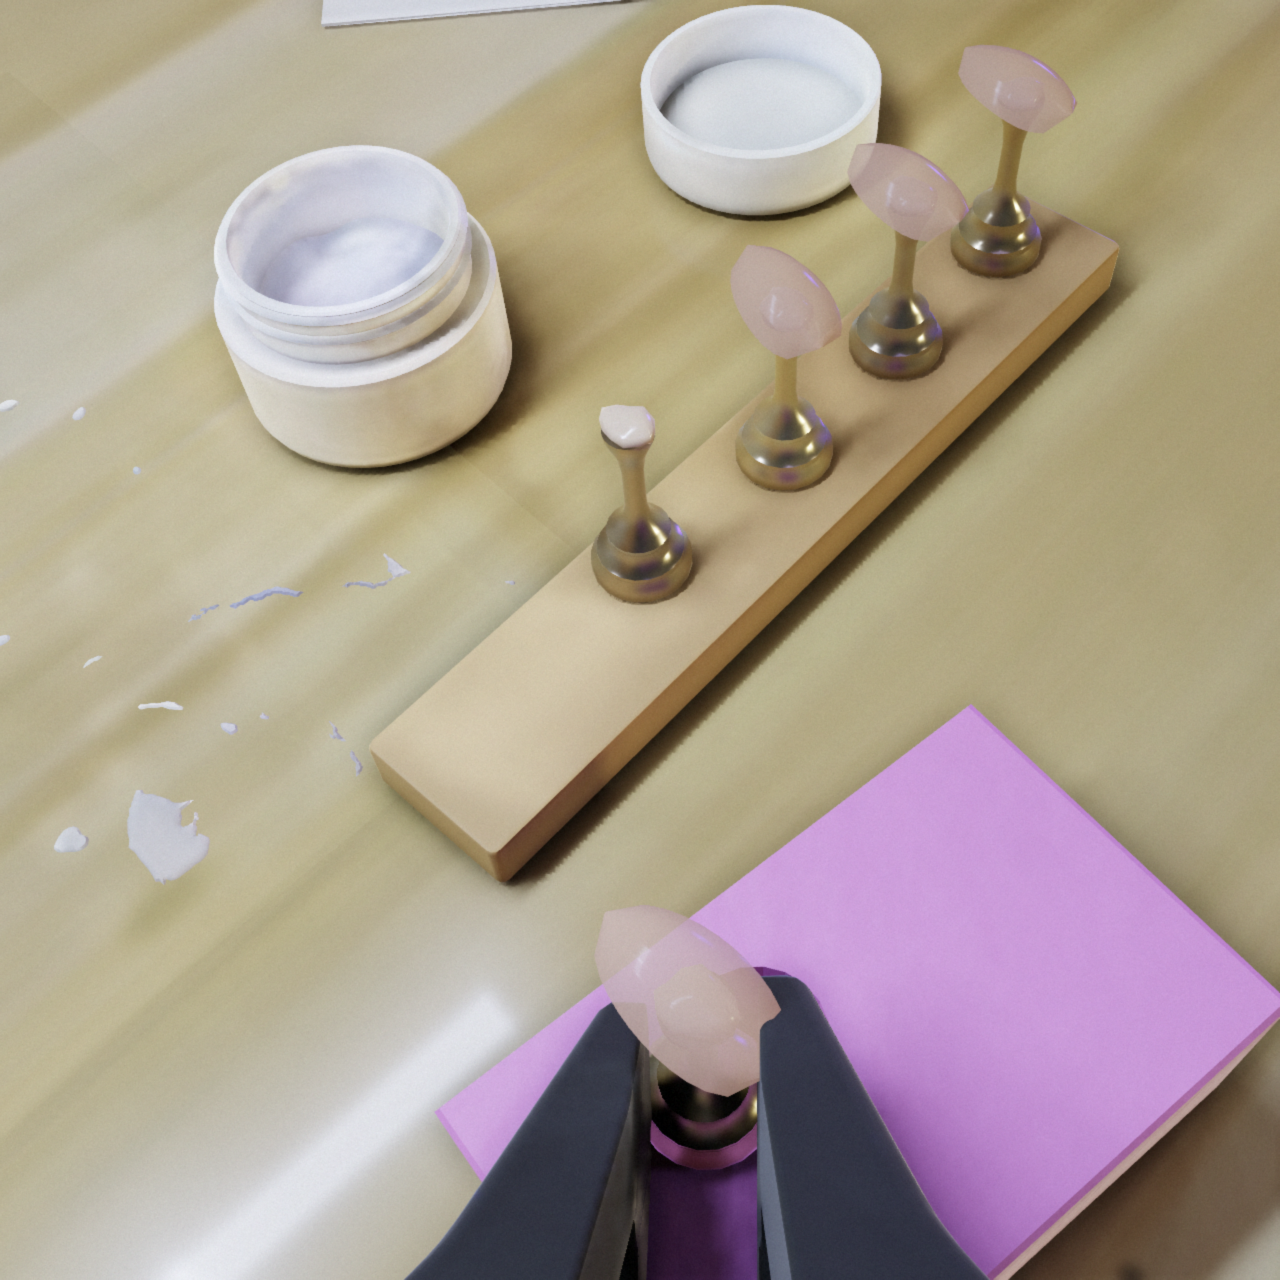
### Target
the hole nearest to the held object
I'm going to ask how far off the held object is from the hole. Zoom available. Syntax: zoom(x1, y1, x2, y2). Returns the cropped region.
zoom(440, 790, 930, 1280)
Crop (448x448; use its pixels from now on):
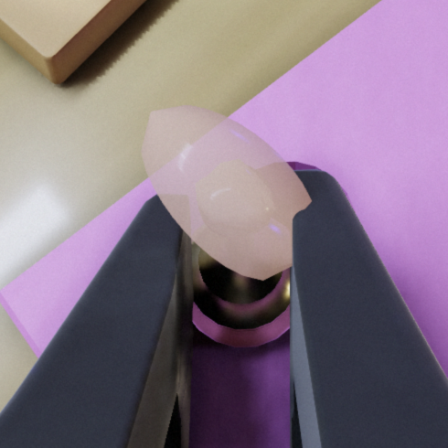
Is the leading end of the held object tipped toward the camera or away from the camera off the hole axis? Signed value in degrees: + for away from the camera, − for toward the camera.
1
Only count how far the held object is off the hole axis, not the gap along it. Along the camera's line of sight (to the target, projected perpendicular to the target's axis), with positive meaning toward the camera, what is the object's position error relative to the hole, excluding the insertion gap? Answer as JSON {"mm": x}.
{"mm": 4.8}
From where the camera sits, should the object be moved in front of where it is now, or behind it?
behind
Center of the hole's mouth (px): x=289, y=225
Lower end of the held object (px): x=243, y=281
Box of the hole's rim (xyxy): [223, 161, 356, 293]
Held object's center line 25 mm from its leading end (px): x=234, y=188
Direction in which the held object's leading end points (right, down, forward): [0.06, 0.52, 0.85]
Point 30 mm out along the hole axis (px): x=290, y=90
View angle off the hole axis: 18°
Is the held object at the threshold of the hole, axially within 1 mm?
Yes
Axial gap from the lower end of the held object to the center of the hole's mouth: 0.3 mm
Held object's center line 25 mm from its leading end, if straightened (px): x=233, y=182
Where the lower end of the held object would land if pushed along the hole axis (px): x=243, y=281
